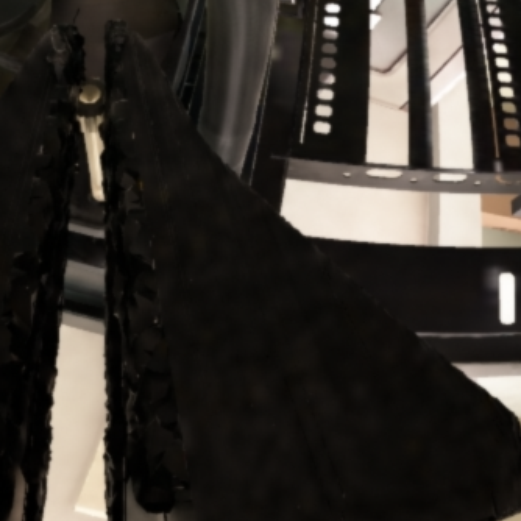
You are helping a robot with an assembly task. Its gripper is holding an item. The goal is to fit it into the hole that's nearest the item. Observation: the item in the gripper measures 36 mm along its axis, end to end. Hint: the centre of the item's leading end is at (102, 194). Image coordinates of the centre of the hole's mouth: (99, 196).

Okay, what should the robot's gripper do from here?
Tilt the item's rear end 3° away from the camera, pivoting on its leading end. Then guide it straight in.

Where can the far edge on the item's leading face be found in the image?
(101, 186)

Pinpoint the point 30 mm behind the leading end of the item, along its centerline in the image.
(91, 114)

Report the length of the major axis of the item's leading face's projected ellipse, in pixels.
18 px

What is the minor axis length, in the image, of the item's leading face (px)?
15 px

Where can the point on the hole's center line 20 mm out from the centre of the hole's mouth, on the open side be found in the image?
(95, 143)

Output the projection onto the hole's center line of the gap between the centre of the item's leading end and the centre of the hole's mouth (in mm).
2 mm

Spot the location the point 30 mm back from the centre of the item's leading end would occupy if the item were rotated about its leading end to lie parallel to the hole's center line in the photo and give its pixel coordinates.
(95, 105)

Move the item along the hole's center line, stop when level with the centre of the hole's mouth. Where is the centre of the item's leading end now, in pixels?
(102, 198)
